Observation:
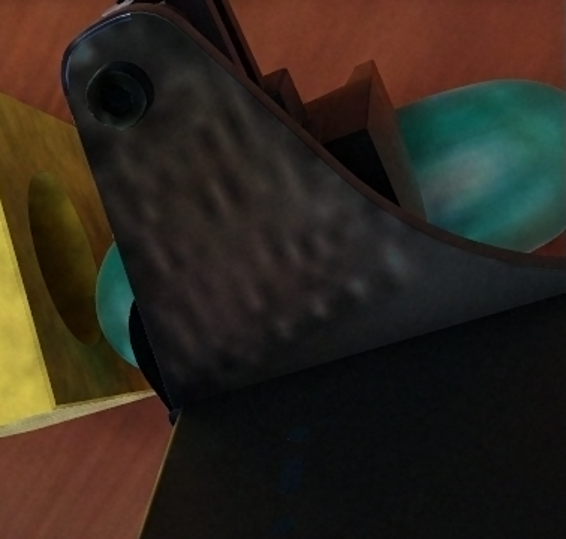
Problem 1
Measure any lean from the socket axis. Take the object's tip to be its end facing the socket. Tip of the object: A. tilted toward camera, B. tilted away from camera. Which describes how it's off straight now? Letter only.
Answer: A
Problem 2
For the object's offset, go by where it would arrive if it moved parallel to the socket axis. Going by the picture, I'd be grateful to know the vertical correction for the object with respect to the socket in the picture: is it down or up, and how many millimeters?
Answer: Up, 11.7 mm
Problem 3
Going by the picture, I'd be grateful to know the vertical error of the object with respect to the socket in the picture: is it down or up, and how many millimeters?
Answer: Down, 11.7 mm
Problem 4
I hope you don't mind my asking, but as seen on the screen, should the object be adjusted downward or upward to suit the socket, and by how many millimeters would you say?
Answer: Upward, 11.7 mm
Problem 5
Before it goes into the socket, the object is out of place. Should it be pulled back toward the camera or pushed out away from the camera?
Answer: Pulled back
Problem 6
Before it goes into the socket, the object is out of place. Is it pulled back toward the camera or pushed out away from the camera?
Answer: Pushed out
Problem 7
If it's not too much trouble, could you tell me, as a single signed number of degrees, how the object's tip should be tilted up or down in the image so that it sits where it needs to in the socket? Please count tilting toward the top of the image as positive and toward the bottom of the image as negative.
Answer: +3.8°
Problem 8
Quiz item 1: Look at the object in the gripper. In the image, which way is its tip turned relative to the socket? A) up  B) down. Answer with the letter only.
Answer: B
